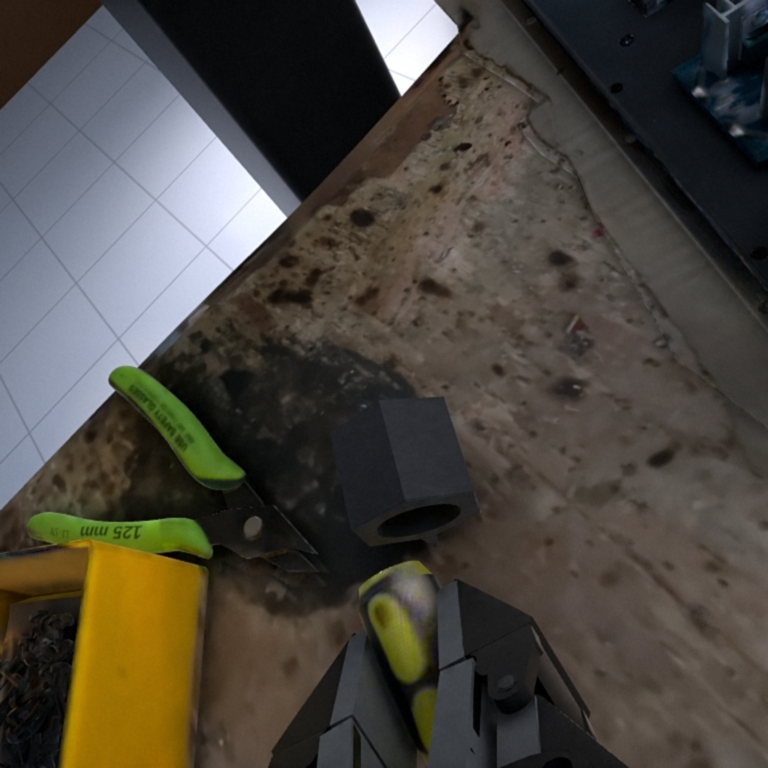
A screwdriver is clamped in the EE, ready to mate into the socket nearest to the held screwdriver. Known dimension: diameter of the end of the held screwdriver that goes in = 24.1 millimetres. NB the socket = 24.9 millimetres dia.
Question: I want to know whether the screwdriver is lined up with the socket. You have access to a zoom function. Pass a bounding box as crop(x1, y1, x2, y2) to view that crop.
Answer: crop(240, 430, 530, 720)
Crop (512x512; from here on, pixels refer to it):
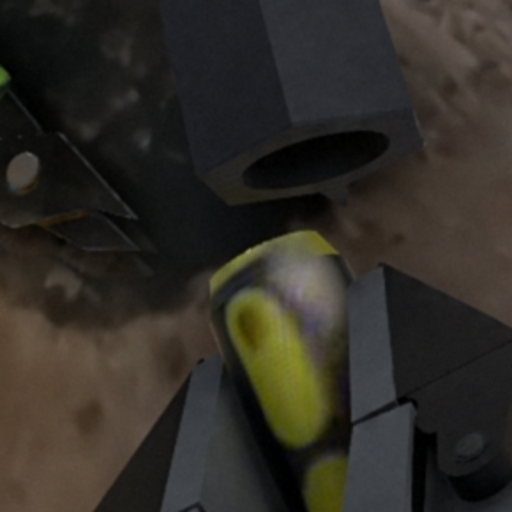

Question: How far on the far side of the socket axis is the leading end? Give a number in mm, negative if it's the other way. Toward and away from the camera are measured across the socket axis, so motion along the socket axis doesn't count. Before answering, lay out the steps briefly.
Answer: Leading end at (260, 250), socket at (315, 161)
Gap along the axis ≈ 9.8 mm
Pushed straight in, it lands at (246, 192)
Its miss has a component of 12.6 px further from the camera
Scale that way ≈ 1.75 px/mm
Offset = 12.6 / 1.75 = 7.2 mm
=> 7.2

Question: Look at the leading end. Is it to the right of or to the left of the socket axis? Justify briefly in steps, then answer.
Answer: Leading end at (260, 250), socket at (315, 161)
Gap along the axis ≈ 9.8 mm
Pushed straight in, it lands at (246, 192)
Its miss has a component of 74.4 px to the left
Scale that way ≈ 6.11 px/mm
Offset = 74.4 / 6.11 = 12.2 mm
=> left

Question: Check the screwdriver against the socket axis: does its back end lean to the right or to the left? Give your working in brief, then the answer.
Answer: Leading end at (260, 250)
30 mm back along its center line: (341, 436)
If it were straight, that would be at (307, 449)
The difference has a component of 36.4 px to the right
At about 6.72 px/mm, that's 36.4 / 6.72 = 5.4 mm
Its back end leans asin(5.4 / 30) = 10° that way, so its leading end points to the left
=> right
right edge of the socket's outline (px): (391, 141)
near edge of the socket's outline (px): (312, 137)
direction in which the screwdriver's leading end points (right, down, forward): [-0.40, -0.78, 0.48]
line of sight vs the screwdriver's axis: 76°
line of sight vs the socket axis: 74°
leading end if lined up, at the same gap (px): (331, 220)
